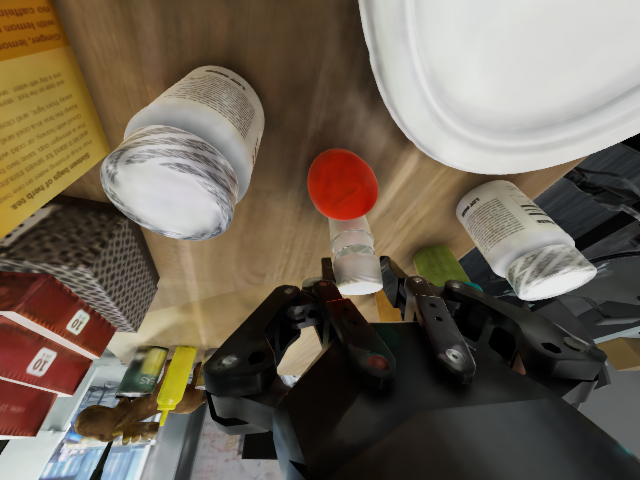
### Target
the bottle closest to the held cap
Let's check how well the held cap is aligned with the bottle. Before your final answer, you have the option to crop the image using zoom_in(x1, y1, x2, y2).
zoom_in(300, 220, 400, 320)
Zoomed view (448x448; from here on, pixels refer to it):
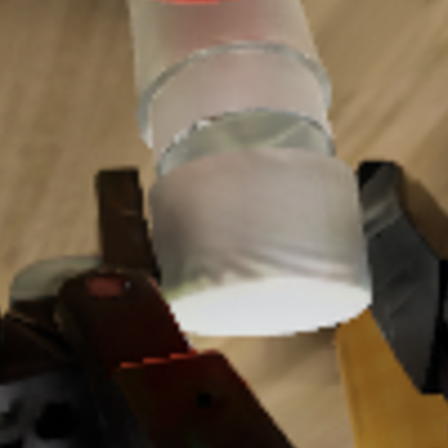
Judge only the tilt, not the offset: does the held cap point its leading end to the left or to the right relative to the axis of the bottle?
right
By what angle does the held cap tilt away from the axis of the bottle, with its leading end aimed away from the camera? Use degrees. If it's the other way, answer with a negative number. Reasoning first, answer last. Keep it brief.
Leading end at (250, 189)
20 mm back along its center line: (264, 314)
If it were straight, that would be at (271, 300)
The difference has a component of 16.2 px further from the camera
At about 3.33 px/mm, that's 16.2 / 3.33 = 4.9 mm
Its rear end leans asin(4.9 / 20) = 14° that way, so its leading end points nearer to the camera
Final answer: -14
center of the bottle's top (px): (245, 167)
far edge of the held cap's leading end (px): (258, 223)
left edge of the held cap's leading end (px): (147, 200)
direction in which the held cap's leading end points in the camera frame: [-0.04, -0.89, 0.46]
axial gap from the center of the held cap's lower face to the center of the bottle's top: 5.8 mm
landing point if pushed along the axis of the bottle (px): (244, 160)
